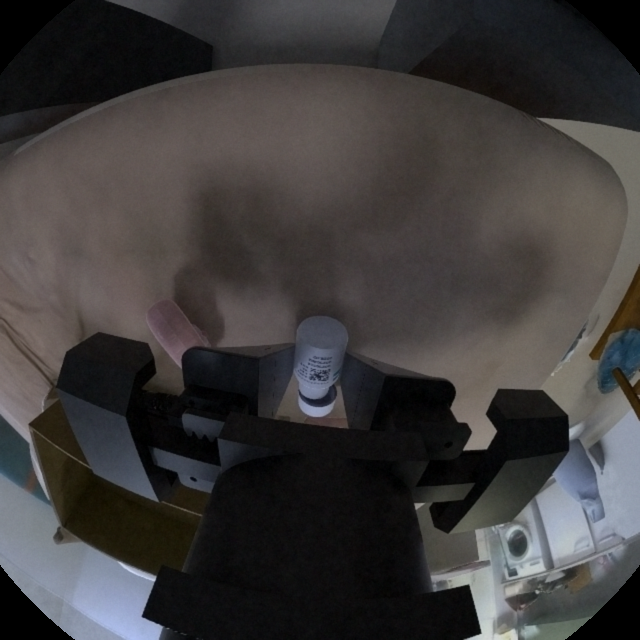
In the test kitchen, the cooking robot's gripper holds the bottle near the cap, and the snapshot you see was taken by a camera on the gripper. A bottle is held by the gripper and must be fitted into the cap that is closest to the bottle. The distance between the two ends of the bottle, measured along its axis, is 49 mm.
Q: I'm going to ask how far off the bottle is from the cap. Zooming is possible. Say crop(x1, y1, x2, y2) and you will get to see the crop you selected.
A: crop(270, 310, 390, 430)
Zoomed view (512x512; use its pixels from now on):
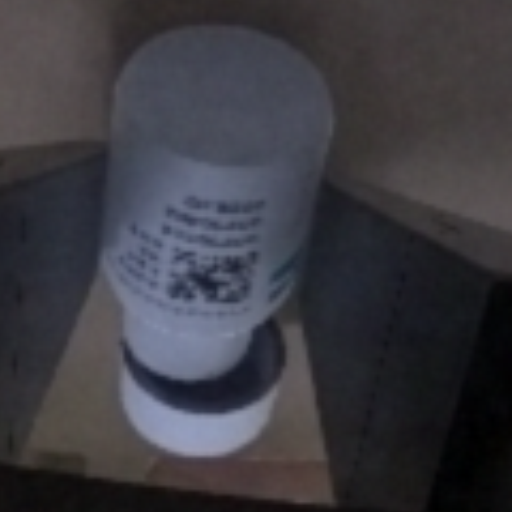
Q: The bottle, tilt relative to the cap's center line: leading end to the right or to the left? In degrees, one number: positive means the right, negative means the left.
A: -1
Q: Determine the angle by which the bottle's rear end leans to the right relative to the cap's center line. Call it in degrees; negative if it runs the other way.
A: 1
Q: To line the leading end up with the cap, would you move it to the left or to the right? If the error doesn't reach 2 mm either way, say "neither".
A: right
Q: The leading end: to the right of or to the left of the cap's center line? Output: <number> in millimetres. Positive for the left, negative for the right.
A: 3.0
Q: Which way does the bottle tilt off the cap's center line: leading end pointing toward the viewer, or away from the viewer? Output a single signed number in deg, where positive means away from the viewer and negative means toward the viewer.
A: 1
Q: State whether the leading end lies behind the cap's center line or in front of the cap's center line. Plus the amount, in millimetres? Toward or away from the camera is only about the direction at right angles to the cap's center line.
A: behind, 2.2 mm
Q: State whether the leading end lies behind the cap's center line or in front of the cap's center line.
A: behind
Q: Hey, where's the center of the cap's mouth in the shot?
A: (204, 346)
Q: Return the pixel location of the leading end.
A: (186, 328)
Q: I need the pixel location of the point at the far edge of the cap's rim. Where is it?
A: (211, 293)
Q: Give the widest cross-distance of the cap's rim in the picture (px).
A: 143 px
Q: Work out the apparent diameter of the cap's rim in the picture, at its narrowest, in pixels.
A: 111 px
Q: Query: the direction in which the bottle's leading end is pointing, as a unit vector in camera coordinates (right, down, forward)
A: [-0.12, 0.77, 0.63]
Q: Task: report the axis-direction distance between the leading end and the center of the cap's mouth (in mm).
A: 1.0 mm
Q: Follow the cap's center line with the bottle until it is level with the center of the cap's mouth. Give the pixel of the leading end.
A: (186, 332)
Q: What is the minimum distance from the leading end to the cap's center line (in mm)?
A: 3.7 mm
